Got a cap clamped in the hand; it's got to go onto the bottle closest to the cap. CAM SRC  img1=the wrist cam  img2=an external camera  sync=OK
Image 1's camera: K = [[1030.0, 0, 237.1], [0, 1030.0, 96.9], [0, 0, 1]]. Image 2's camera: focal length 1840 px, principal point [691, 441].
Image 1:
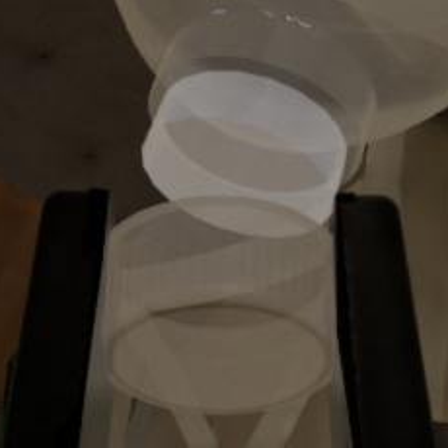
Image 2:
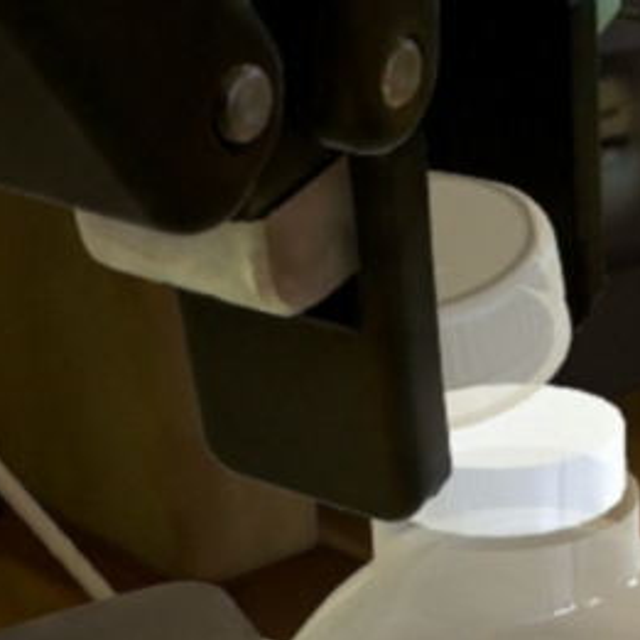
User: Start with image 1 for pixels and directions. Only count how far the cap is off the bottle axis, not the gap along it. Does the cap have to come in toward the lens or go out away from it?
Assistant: in
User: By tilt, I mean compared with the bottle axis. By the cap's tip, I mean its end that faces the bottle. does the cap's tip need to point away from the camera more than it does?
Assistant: no
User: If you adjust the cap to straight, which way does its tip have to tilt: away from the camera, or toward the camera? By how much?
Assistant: Toward the camera, 7 degrees
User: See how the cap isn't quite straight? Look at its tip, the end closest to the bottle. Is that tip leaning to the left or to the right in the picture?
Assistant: Left
